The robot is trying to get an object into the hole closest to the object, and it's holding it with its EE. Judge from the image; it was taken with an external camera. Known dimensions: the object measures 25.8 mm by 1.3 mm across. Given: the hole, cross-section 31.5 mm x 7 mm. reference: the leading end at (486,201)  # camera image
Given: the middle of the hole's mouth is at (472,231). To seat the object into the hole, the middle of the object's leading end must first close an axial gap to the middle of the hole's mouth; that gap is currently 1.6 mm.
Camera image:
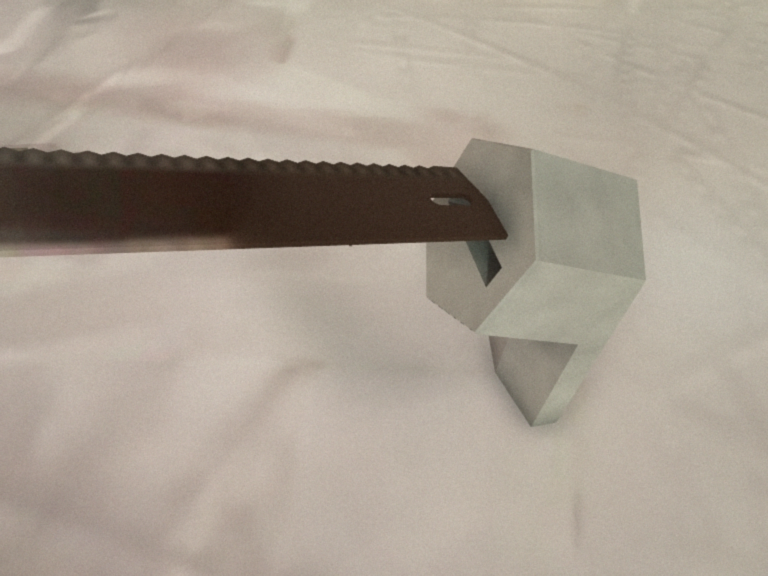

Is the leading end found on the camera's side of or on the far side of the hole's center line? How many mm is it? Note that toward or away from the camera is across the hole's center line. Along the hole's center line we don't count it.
5.1 mm to the camera's side
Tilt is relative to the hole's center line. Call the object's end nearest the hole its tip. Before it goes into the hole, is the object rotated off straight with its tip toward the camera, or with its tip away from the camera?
It's rotated with its tip away from the camera.
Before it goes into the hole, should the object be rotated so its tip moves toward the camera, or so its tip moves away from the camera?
It should be rotated so its tip moves toward the camera.
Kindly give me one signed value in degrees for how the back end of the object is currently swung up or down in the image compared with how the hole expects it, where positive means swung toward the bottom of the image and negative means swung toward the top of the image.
+9.8°
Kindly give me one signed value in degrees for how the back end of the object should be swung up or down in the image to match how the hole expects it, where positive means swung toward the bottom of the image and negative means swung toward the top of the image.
-9.8°
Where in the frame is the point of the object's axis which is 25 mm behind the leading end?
(397,201)
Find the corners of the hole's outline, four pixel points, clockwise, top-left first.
(460,181), (502,267), (486,287), (447,201)
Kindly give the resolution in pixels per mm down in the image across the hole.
4.0
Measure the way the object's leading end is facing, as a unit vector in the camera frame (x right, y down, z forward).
[0.87, -0.07, 0.49]
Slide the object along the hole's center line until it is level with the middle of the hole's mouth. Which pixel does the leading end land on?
(491,203)
